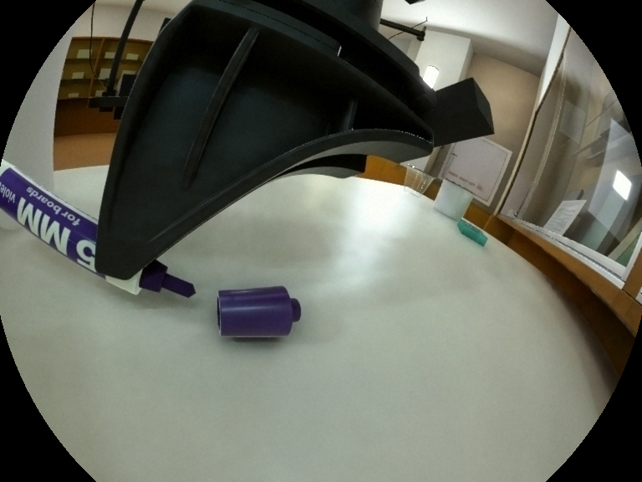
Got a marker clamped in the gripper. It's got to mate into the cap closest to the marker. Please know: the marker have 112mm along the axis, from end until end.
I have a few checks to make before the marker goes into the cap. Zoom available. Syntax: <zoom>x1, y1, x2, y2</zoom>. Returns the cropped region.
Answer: <zoom>110, 210, 240, 340</zoom>
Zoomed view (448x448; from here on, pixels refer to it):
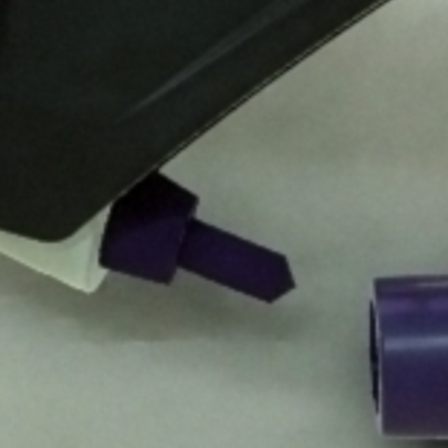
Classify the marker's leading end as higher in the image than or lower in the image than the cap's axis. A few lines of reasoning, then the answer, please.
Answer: Leading end at (296, 286), cap at (373, 357)
Gap along the axis ≈ 7.4 mm
Pushed straight in, it lands at (369, 288)
Its miss has a component of 69.2 px toward the top of the picture
Scale that way ≈ 10.34 px/mm
Offset = 69.2 / 10.34 = 6.7 mm
Answer: higher
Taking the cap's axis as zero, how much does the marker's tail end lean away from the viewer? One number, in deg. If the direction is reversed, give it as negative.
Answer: -7
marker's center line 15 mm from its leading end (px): (155, 229)
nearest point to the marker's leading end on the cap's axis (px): (298, 357)
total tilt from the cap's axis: 19°
